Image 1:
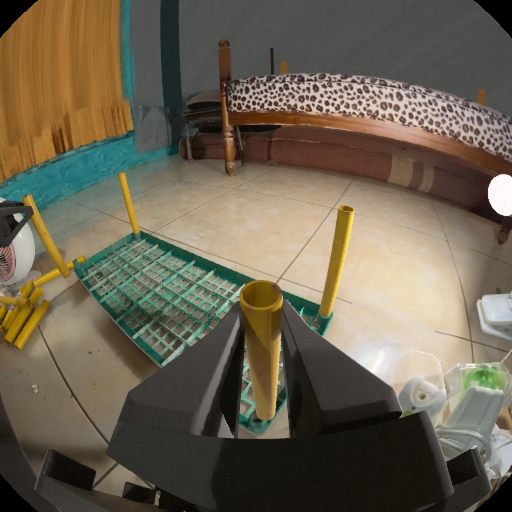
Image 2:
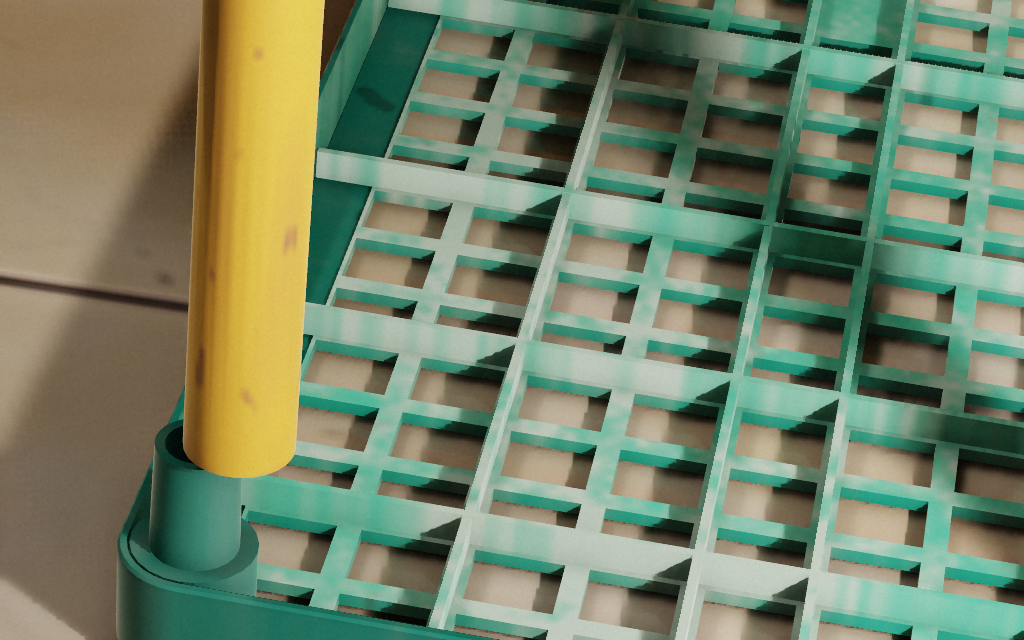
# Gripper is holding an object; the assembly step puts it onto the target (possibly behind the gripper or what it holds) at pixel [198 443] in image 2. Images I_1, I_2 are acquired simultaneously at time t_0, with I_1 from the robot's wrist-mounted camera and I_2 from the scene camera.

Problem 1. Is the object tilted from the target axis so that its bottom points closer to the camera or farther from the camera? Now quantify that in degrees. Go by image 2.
1.1 degrees closer
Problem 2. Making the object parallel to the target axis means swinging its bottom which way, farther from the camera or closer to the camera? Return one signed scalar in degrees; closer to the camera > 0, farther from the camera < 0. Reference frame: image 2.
-1.1
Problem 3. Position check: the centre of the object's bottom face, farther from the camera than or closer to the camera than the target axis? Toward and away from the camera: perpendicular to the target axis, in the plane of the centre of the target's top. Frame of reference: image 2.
Closer
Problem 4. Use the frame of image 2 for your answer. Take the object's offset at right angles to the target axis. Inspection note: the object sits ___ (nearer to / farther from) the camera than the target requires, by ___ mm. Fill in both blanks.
Nearer to, 7.2 mm
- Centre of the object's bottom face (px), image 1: (265, 412)
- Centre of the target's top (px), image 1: (257, 417)
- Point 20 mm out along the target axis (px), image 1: (256, 412)
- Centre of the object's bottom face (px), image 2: (239, 445)
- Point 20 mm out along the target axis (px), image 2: (203, 350)
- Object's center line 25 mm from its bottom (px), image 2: (245, 324)
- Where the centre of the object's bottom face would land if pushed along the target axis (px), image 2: (237, 469)
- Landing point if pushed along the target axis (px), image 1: (265, 413)
